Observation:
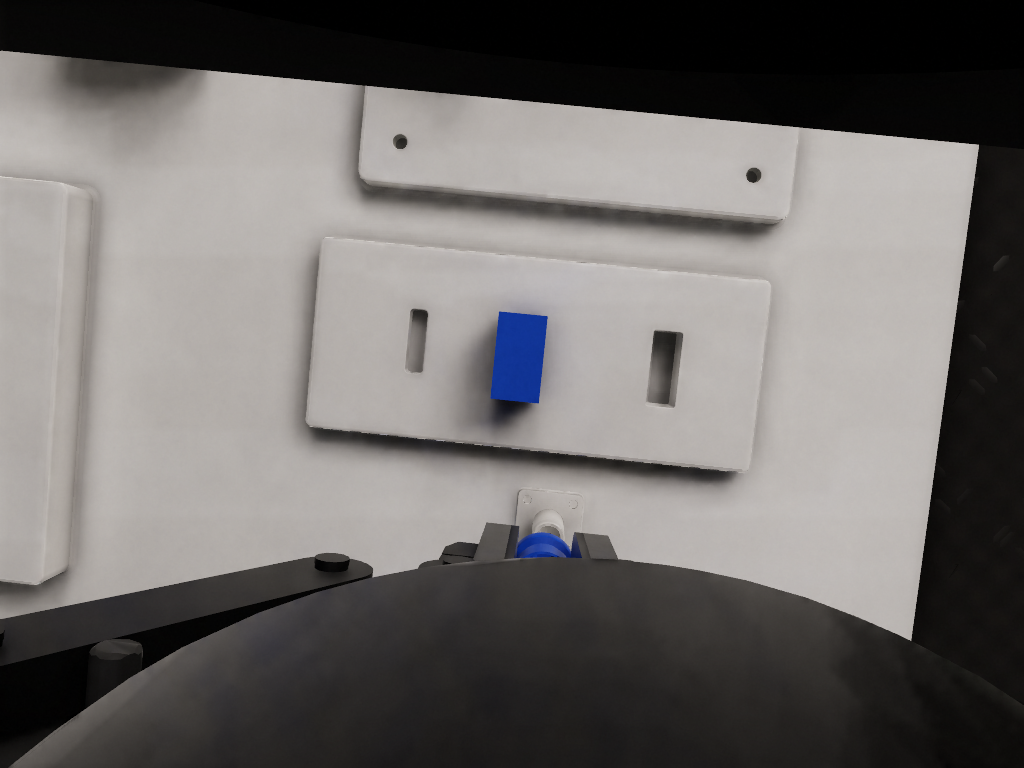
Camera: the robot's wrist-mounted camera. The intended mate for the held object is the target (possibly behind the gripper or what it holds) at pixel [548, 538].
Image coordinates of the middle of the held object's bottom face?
(541, 563)
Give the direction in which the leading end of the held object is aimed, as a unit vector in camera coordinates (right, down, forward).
[0.03, -0.06, 1.00]
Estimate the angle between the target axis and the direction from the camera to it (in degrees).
14°
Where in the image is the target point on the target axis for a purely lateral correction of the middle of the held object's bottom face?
(549, 576)
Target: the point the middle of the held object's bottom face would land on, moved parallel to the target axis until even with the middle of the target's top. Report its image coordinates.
(542, 527)
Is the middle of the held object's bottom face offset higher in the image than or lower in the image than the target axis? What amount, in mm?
higher, 2.8 mm
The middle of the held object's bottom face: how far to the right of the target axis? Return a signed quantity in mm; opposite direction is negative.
-1.6
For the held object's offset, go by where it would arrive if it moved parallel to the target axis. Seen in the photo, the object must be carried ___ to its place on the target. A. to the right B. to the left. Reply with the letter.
A
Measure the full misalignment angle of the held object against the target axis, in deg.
1°
